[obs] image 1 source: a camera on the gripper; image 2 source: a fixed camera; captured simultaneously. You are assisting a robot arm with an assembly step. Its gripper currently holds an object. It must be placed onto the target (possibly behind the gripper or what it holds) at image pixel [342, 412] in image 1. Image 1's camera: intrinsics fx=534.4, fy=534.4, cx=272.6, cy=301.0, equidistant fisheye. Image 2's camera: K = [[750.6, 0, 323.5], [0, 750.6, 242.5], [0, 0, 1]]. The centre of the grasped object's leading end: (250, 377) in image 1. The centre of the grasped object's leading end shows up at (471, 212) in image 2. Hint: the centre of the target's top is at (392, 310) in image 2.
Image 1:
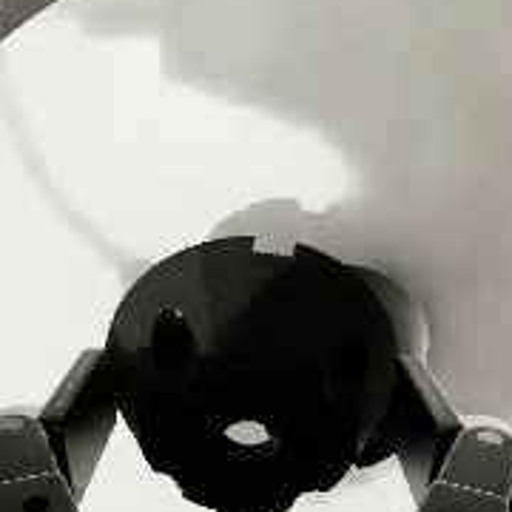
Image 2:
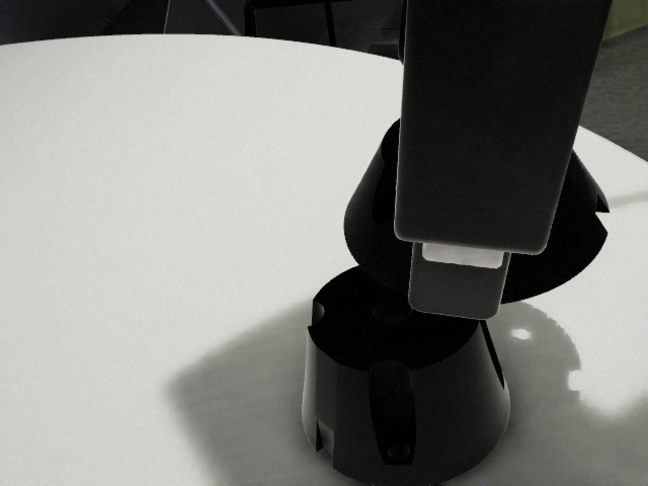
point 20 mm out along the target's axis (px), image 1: (345, 459)
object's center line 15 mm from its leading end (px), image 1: (249, 415)
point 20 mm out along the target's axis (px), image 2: (385, 252)
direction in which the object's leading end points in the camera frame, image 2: [0.16, 0.75, 0.64]
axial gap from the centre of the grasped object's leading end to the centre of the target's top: 14.9 mm
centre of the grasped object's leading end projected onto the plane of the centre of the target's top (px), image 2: (473, 254)
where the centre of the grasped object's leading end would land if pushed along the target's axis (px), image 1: (256, 346)
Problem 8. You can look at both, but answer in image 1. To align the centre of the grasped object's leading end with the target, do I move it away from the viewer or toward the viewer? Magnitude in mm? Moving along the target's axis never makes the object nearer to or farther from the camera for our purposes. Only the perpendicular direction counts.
21.4 mm away
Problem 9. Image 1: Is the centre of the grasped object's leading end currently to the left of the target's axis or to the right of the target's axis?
left
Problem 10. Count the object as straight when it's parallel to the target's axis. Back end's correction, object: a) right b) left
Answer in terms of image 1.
b
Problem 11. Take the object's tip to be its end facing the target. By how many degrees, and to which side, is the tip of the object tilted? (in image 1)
5.3° to the left
